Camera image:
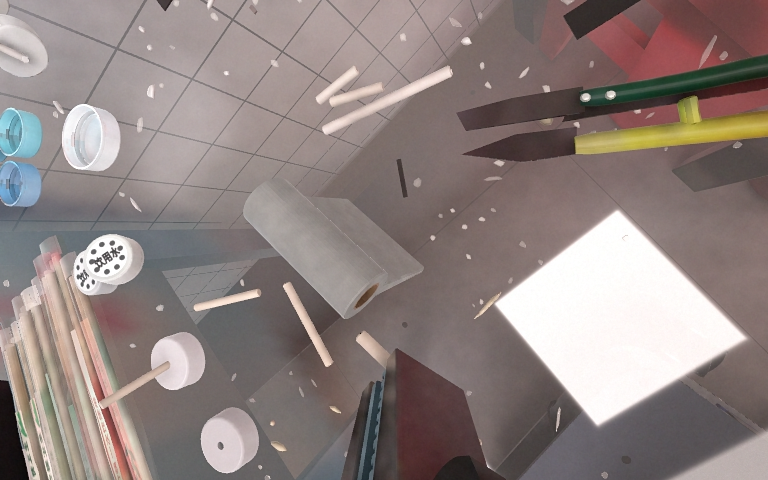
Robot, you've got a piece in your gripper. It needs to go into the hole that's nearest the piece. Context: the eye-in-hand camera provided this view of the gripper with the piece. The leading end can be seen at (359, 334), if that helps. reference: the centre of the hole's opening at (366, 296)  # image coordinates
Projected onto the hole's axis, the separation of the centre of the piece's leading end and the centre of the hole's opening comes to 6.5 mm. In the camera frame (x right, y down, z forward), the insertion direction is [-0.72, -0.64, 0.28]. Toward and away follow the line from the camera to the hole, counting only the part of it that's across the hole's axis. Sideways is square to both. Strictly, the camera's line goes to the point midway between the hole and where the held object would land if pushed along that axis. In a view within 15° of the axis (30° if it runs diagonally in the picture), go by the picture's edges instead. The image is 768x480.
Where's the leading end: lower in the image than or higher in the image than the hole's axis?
Lower
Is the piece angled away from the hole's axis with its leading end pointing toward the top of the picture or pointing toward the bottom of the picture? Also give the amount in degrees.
2° down
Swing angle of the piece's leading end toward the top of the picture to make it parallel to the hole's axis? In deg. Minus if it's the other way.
2
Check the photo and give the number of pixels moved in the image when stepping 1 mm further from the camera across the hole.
0.7
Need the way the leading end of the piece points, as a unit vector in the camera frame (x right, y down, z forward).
[-0.73, -0.61, 0.30]
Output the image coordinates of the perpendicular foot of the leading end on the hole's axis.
(381, 310)
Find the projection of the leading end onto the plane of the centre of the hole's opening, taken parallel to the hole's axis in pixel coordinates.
(345, 320)
